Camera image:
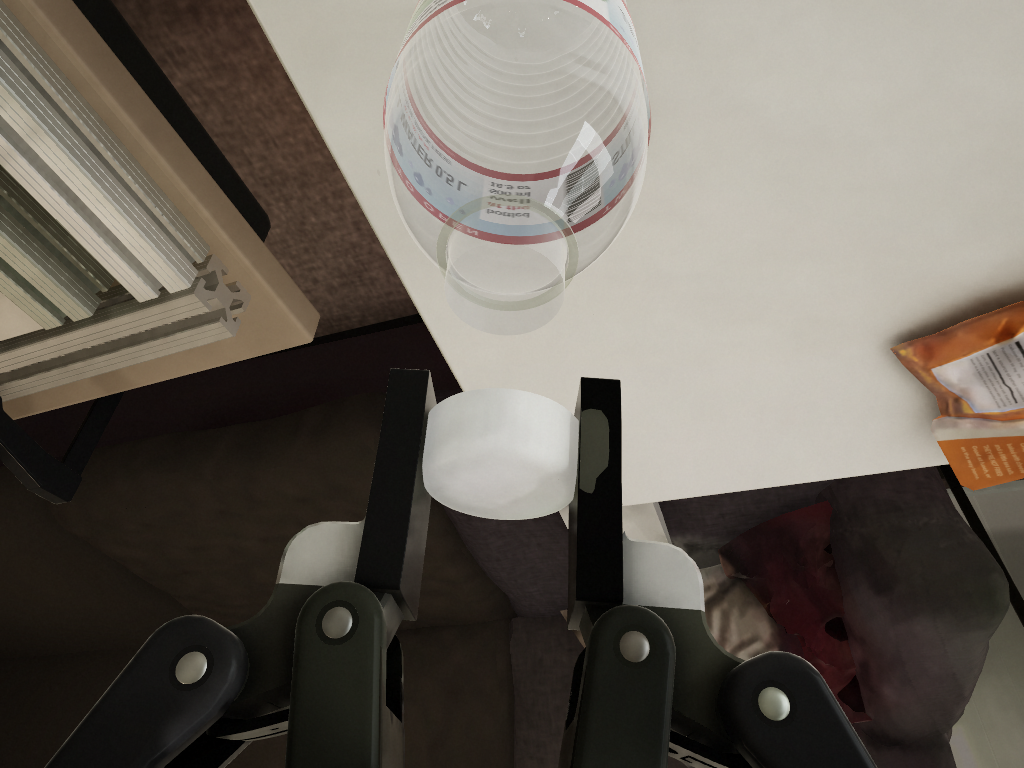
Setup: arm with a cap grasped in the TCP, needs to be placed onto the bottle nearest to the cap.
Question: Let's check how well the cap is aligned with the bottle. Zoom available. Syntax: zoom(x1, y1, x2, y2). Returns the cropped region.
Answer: zoom(330, 140, 690, 500)
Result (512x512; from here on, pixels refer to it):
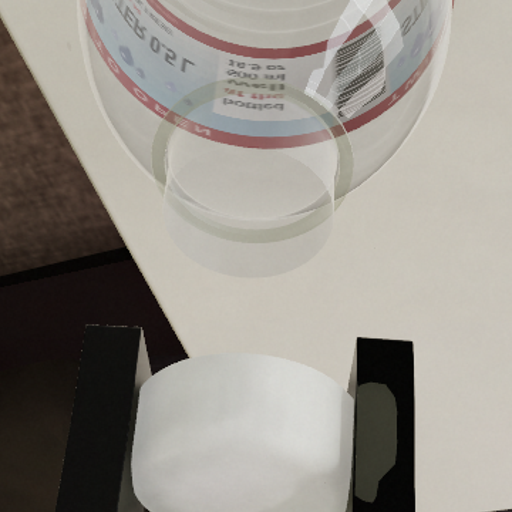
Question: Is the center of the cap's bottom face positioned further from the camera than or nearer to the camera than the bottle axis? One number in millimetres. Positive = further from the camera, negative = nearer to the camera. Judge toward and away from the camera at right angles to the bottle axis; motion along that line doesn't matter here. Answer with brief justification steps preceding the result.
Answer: Leading end at [247, 414], bottle at [248, 216]
Gap along the axis ≈ 21.6 mm
Pushed straight on, it lands at [255, 293]
Its miss has a component of 76.0 px further from the camera
Scale that way ≈ 5.42 px/mm
Offset = 76.0 / 5.42 = 14.0 mm
=> 14.0
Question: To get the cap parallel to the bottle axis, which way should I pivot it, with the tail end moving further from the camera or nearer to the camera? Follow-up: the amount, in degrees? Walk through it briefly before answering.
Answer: If it were straight, the cap would be seen about 52° from end-on
It's seen about 59° from end-on
Its tail end leans 59 - 52 = 7° further from the camera, so its leading end points nearer to the camera
=> 7° nearer
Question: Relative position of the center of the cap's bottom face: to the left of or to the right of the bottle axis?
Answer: Right
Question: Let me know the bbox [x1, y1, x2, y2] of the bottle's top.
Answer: [161, 146, 333, 278]
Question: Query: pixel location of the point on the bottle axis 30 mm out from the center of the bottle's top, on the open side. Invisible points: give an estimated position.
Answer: [233, 395]
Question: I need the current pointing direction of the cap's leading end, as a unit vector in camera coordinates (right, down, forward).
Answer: [0.07, -0.82, 0.57]
